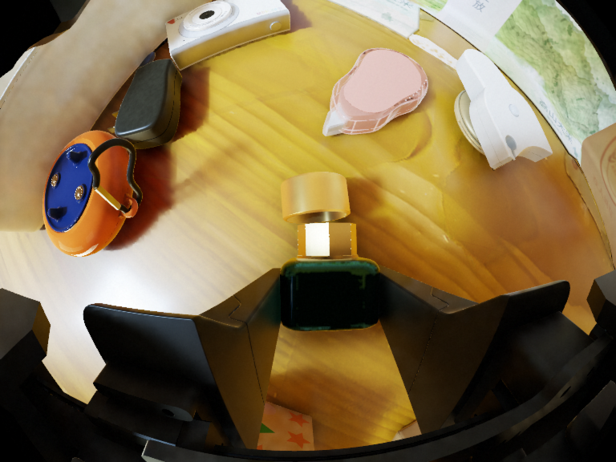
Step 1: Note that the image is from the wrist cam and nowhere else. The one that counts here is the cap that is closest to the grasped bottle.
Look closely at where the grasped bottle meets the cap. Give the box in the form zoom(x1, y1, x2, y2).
zoom(250, 150, 420, 320)
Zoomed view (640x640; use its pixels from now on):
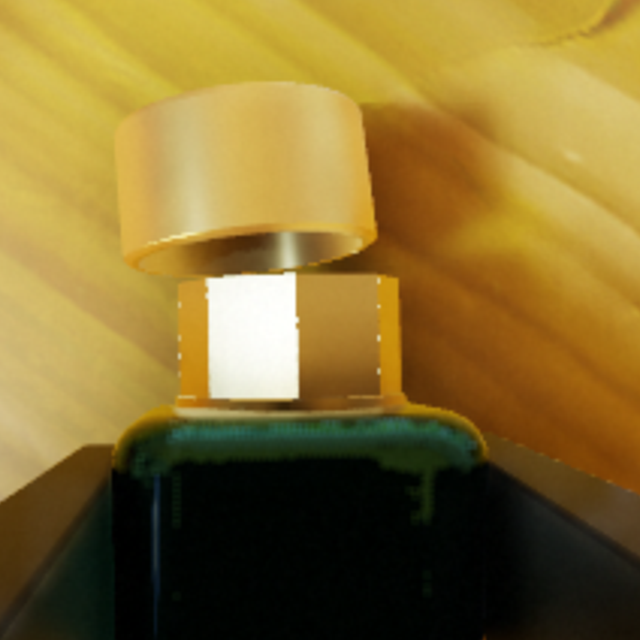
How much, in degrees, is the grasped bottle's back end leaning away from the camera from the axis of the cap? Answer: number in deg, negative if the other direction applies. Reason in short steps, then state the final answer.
If it were straight, the grasped bottle would be seen about 82° from end-on
It's seen about 85° from end-on
Its back end leans 85 - 82 = 3° further from the camera, so its leading end points nearer to the camera
Final answer: 3
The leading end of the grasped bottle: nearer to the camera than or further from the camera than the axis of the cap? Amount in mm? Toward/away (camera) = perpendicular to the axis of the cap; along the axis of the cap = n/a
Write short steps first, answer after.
Leading end at (288, 278), cap at (250, 255)
Gap along the axis ≈ 3.7 mm
Pushed straight in, it lands at (285, 246)
Its miss has a component of 5.0 px nearer to the camera
Scale that way ≈ 1.46 px/mm
Offset = 5.0 / 1.46 = 3.4 mm
Final answer: 3.4 mm nearer
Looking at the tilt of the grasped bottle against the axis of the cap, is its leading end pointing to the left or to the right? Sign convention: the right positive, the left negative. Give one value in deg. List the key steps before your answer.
Leading end at (288, 278)
30 mm back along its center line: (291, 536)
If it were straight, that would be at (313, 537)
The difference has a component of 22.2 px to the left
At about 8.68 px/mm, that's 22.2 / 8.68 = 2.6 mm
Its back end leans asin(2.6 / 30) = 5° that way, so its leading end points to the right
Final answer: 5
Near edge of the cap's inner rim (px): (246, 234)
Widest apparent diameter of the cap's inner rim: 223 px
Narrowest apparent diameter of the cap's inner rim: 38 px
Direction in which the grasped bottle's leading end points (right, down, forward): [-0.01, -1.00, 0.06]
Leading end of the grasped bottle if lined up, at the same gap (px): (253, 285)
